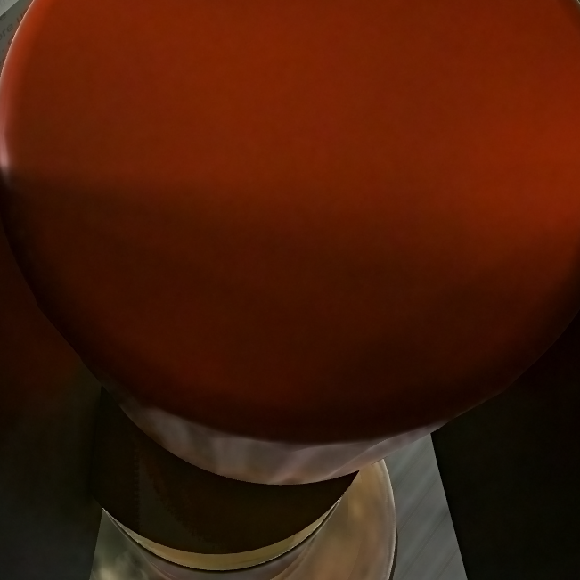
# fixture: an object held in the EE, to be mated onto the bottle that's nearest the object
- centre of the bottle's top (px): [217, 382]
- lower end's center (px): [279, 274]
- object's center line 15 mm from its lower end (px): [297, 177]
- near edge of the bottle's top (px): [208, 555]
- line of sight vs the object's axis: 16.3°
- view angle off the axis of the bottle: 14.1°
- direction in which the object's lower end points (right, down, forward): [0.00, 0.33, 0.94]
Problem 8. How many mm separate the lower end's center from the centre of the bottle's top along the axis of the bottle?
Hard to tell when looking along the axis: roughly 0 to 8 mm. A side view would settle it.
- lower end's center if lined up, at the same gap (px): [215, 353]
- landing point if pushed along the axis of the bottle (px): [274, 310]
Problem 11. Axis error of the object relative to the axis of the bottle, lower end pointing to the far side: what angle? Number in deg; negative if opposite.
4.9
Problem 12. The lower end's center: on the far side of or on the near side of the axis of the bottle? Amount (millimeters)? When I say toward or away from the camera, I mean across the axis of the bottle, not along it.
4.9 mm to the far side
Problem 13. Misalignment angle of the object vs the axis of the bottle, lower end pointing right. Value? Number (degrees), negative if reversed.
-0.5
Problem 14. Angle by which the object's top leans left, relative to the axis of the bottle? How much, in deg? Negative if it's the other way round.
-0.5
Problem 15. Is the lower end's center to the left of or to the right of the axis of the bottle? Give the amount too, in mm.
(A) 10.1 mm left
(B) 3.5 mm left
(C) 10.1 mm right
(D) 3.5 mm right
D
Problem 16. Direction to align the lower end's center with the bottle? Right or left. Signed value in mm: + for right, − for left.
-3.5
